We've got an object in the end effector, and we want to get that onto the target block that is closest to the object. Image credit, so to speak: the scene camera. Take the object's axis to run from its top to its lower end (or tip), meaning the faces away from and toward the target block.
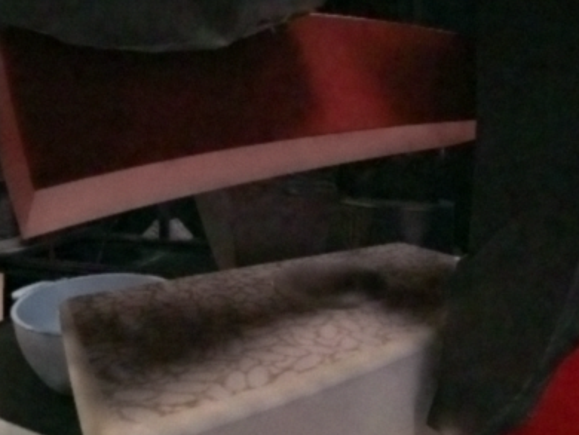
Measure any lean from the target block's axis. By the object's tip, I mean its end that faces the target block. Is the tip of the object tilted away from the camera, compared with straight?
No
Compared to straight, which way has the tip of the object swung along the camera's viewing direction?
Toward the camera
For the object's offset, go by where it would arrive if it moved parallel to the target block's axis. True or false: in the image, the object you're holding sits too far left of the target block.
False
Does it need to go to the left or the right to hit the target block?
left
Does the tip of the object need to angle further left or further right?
Further left
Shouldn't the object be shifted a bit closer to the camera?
No
